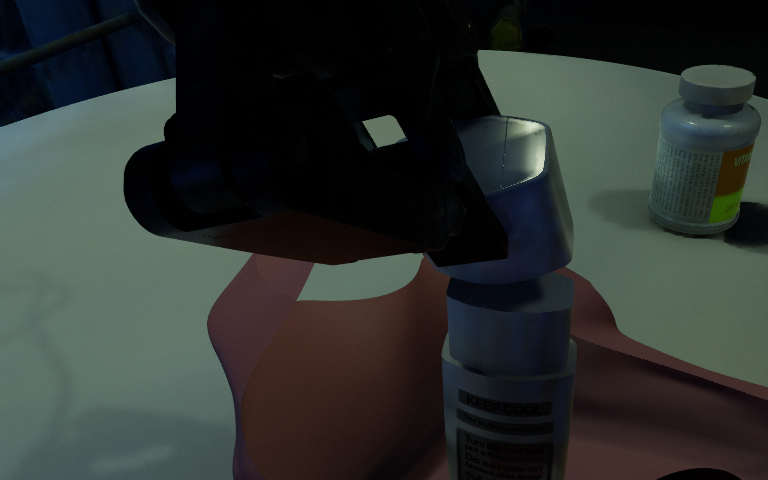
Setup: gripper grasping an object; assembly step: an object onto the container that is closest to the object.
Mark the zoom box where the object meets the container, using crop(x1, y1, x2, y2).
crop(320, 160, 590, 430)
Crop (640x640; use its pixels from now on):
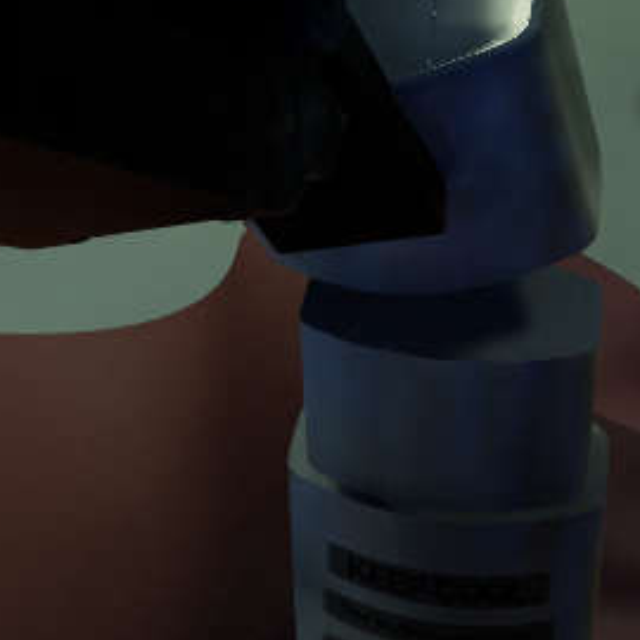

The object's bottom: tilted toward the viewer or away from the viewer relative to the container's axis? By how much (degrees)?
away, 24°

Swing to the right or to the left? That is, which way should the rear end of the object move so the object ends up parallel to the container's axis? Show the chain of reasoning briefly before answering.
Bottom at (428, 198)
10 mm back along its center line: (411, 158)
If it were straight, that would be at (429, 135)
The difference has a component of 17.4 px to the left
At about 7.71 px/mm, that's 17.4 / 7.71 = 2.3 mm
Its rear end leans asin(2.3 / 10) = 13° that way, so its bottom points to the right
Final answer: right

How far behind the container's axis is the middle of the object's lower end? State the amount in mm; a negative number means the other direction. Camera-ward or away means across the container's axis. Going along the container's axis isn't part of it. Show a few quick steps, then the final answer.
Bottom at (428, 198), container at (450, 301)
Gap along the axis ≈ 13.2 mm
Pushed straight on, it lands at (427, 277)
Its miss has a component of 23.0 px away from the viewer
Scale that way ≈ 4.3 px/mm
Offset = 23.0 / 4.3 = 5.3 mm
Final answer: 5.3

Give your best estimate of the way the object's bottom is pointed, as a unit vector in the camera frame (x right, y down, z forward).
[0.37, 0.53, 0.76]
